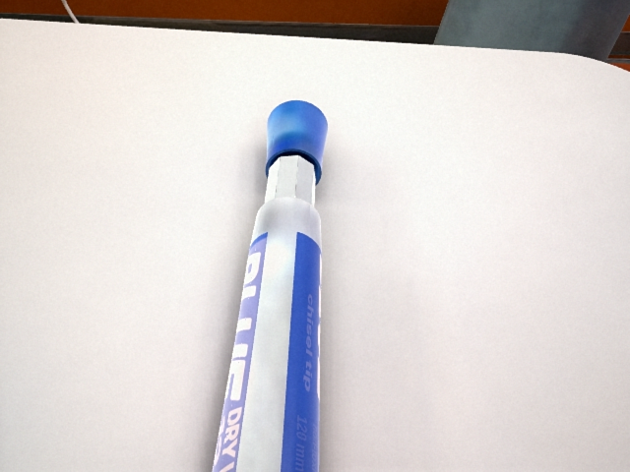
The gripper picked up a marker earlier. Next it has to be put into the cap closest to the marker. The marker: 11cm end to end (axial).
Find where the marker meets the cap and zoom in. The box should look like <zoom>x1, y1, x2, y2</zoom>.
<zoom>160, 100, 380, 320</zoom>
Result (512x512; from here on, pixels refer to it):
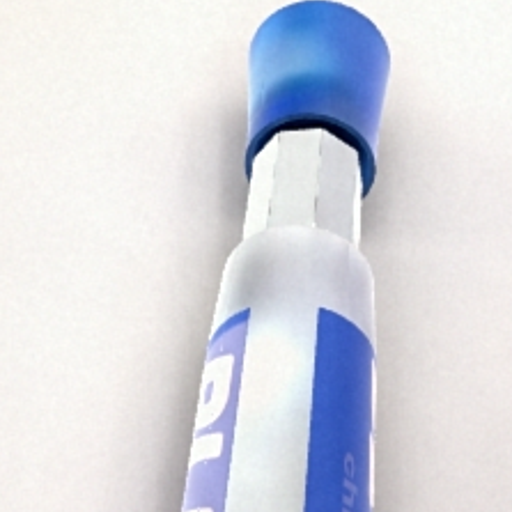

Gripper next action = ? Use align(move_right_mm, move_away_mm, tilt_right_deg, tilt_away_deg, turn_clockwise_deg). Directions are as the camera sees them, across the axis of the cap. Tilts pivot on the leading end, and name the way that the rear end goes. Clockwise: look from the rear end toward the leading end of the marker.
align(0.2, 1.6, 0, -1, 0)

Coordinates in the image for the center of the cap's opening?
[310, 168]

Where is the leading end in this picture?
[308, 172]

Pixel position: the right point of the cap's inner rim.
[369, 173]

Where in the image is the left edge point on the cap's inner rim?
[250, 162]

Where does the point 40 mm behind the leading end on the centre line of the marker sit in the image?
[284, 434]

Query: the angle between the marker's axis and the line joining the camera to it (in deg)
38°

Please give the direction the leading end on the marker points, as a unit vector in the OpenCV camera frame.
[0.03, -0.70, 0.71]

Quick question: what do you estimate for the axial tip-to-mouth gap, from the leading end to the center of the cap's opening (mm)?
2.9 mm

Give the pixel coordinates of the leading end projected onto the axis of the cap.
[308, 182]

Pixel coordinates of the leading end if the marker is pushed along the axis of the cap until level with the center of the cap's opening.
[309, 157]
